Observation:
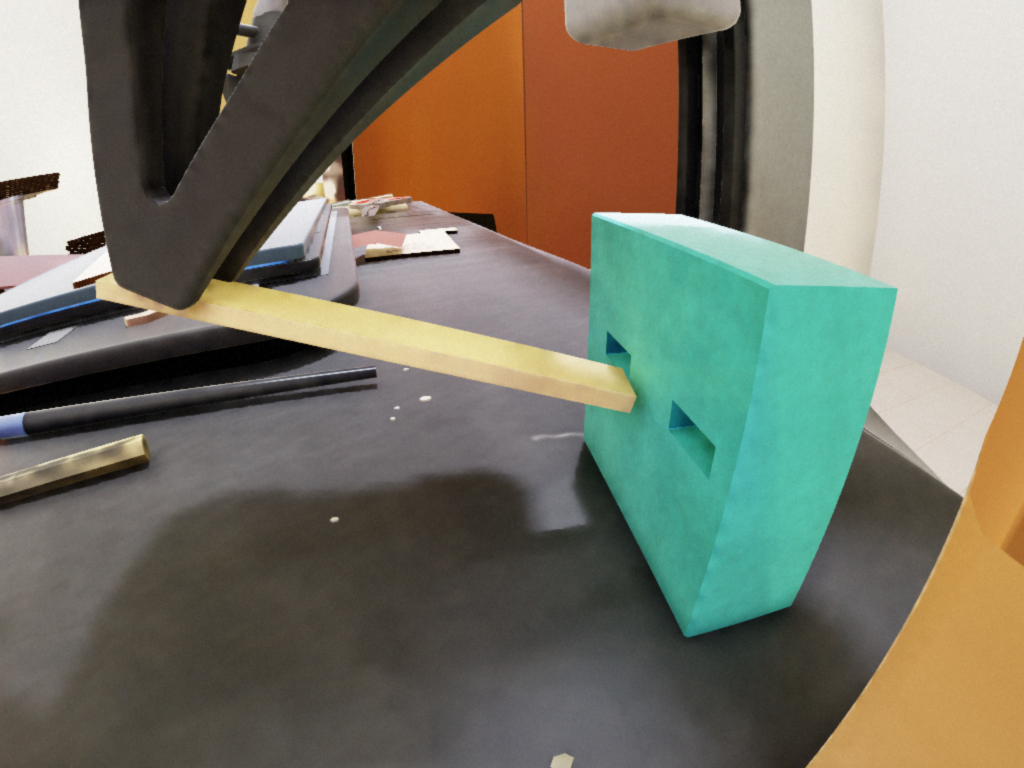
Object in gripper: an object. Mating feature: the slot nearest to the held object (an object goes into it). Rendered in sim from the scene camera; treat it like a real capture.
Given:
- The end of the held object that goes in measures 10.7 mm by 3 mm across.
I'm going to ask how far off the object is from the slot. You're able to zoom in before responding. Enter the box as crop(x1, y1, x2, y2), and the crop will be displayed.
crop(430, 170, 800, 540)
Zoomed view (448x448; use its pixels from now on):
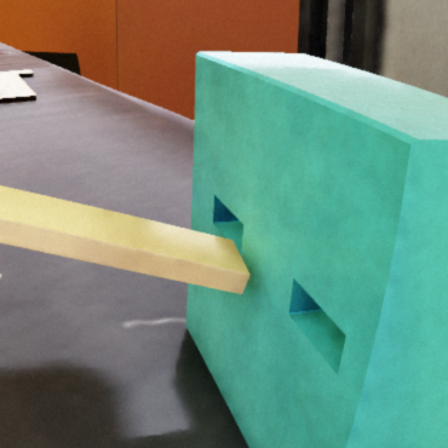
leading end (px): [239, 266]
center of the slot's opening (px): [227, 223]
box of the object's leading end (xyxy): [225, 239, 255, 295]
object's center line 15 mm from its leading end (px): [134, 242]
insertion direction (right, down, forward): [0.99, -0.08, 0.13]
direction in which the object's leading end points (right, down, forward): [0.96, 0.21, 0.19]
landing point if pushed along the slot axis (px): [245, 265]
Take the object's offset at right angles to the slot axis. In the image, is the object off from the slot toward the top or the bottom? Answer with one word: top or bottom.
bottom
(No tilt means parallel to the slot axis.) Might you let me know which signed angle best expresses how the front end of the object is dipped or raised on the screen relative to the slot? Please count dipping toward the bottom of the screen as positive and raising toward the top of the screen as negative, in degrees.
+17°
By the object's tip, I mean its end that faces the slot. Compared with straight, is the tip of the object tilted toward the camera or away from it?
The tip is tilted 4° away from the camera.
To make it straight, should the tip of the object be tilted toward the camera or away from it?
The tip should be tilted 4° toward the camera.
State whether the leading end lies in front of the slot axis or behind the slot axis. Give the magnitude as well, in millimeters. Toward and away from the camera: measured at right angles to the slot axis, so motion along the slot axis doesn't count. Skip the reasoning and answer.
6.1 mm in front
